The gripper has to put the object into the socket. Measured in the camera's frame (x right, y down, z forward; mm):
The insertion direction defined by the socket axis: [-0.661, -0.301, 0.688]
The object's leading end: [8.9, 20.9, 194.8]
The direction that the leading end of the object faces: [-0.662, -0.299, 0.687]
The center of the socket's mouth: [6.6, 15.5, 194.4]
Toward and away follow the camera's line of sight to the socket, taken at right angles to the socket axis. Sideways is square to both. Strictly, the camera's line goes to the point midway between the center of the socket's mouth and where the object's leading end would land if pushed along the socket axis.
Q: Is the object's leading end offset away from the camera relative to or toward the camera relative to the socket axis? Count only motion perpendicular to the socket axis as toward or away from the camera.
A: Away
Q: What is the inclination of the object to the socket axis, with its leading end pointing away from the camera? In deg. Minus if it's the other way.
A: 0
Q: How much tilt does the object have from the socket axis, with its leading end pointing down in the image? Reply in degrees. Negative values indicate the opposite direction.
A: 0
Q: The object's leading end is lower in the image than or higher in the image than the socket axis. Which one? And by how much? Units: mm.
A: Lower, 3.7 mm
